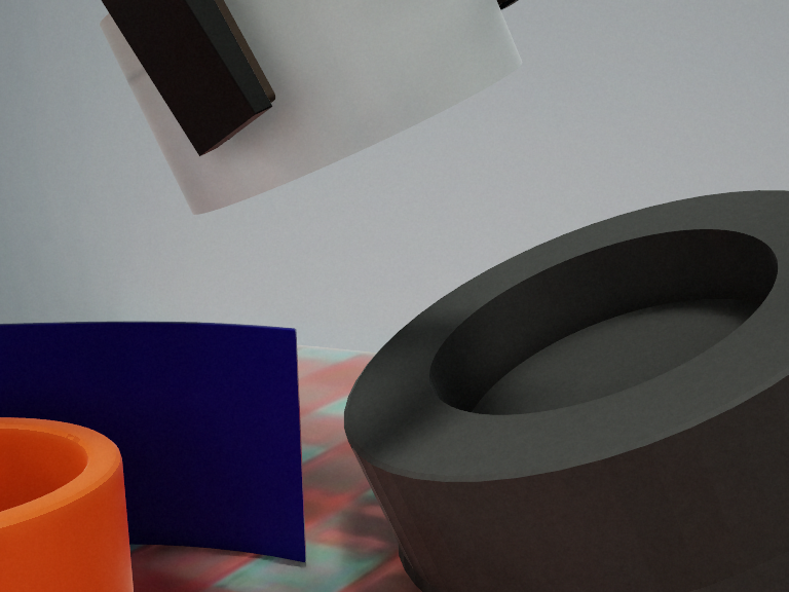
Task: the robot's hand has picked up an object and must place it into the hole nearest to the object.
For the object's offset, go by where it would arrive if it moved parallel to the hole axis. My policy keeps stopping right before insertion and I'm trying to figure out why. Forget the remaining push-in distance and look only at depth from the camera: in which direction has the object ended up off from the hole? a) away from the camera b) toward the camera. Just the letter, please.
a
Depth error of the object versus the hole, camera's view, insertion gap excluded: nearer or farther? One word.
farther
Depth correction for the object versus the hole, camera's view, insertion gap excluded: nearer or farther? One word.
nearer
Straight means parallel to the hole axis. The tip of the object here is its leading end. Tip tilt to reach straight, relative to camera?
6.0° away from the camera.
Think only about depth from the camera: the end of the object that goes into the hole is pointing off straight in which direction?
Toward the camera
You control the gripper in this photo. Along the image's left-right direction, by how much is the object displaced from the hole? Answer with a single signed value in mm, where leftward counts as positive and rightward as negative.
+34.7 mm
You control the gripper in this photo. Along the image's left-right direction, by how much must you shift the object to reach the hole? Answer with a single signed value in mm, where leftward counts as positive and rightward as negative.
-34.7 mm
